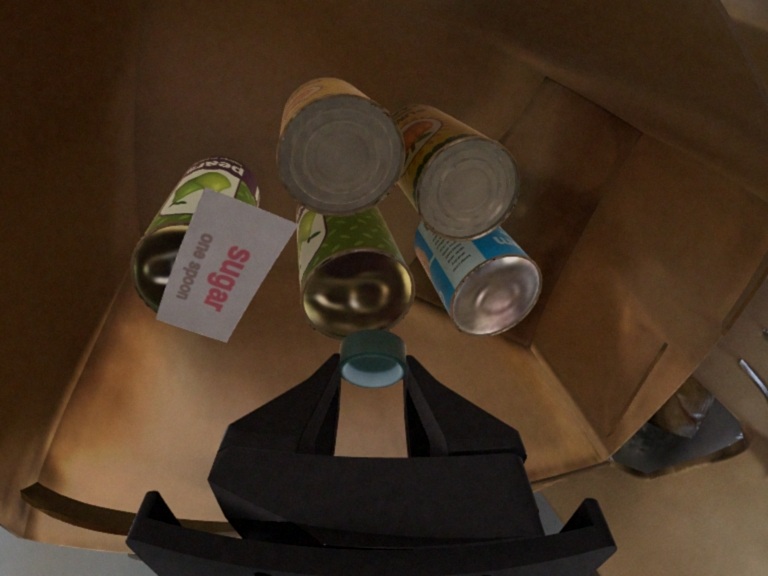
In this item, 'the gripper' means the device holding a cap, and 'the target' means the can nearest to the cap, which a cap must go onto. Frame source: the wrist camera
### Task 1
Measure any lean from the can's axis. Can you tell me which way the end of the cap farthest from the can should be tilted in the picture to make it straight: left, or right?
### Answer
Right
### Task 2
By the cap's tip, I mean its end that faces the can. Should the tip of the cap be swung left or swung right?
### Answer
It should be swung left.
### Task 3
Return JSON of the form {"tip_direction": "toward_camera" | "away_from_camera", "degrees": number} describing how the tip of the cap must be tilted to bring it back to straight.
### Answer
{"tip_direction": "away_from_camera", "degrees": 7}
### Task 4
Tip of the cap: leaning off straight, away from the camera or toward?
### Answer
Toward
